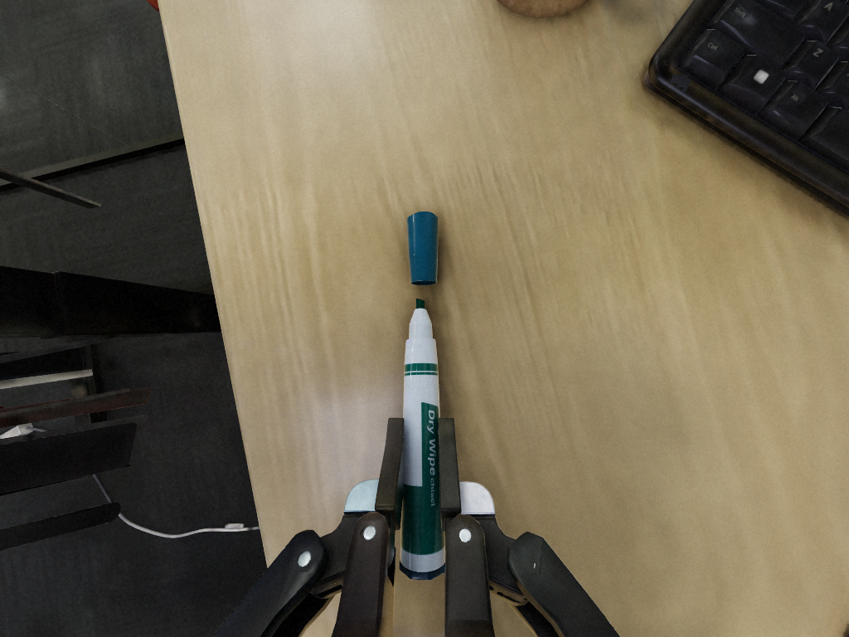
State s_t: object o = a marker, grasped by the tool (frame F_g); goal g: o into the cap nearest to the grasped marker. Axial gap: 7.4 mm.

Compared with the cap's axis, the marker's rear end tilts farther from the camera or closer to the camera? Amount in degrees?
closer, 15°
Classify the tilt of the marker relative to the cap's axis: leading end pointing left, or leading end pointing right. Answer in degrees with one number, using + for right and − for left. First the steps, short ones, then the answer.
Leading end at [419, 297]
50 mm back along its center line: [420, 391]
If it were straight, that would be at [421, 388]
The difference has a component of 1.1 px left
At about 1.91 px/mm, that's 1.1 / 1.91 = 0.6 mm
Its rear end leans asin(0.6 / 50) = 1° that way, so its leading end points right
Answer: 1
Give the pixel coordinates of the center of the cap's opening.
[423, 282]
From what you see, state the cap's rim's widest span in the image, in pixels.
24 px
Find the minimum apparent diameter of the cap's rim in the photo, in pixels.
4 px
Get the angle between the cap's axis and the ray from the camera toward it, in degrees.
80°
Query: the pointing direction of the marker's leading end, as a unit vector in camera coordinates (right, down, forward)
[-0.01, -0.95, 0.30]
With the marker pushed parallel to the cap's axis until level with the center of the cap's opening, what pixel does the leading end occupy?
[419, 284]
